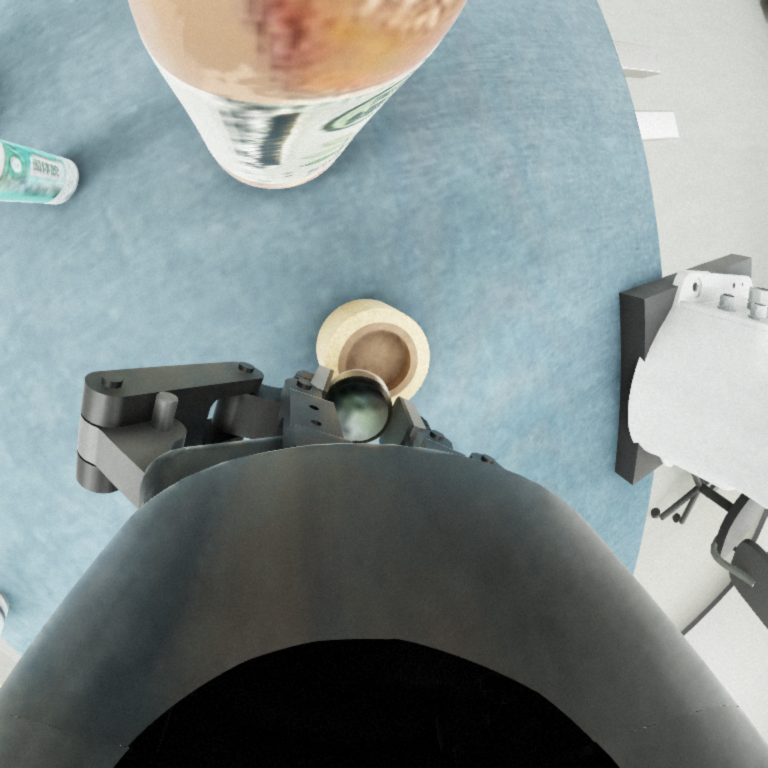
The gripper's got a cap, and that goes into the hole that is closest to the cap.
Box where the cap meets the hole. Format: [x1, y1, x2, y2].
[240, 280, 480, 520]
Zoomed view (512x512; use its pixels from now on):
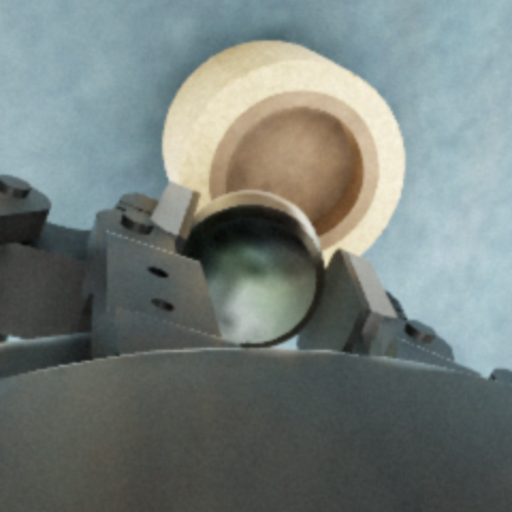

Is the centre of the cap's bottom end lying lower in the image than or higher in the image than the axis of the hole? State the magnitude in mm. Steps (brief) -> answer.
Leading end at (249, 260), hole at (296, 177)
Gap along the axis ≈ 15.4 mm
Pushed straight in, it lands at (234, 233)
Its miss has a component of 50.6 px down in the image
Scale that way ≈ 4.22 px/mm
Offset = 50.6 / 4.22 = 12.0 mm
=> 12.0 mm lower

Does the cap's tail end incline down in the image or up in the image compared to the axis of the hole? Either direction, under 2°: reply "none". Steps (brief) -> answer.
Leading end at (249, 260)
10 mm back along its center line: (249, 276)
If it were straight, that would be at (260, 279)
The difference has a component of 3.9 px up in the image
At about 4.63 px/mm, that's 3.9 / 4.63 = 0.8 mm
Its tail end leans asin(0.8 / 10) = 5° that way, so its leading end points down in the image
=> Up

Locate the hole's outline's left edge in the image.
(225, 183)

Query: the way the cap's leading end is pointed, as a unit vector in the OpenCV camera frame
[-0.08, -0.27, 0.96]

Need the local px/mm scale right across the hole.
4.3

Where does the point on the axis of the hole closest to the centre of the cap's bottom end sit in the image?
(316, 199)

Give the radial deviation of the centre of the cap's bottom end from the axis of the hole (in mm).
18.8
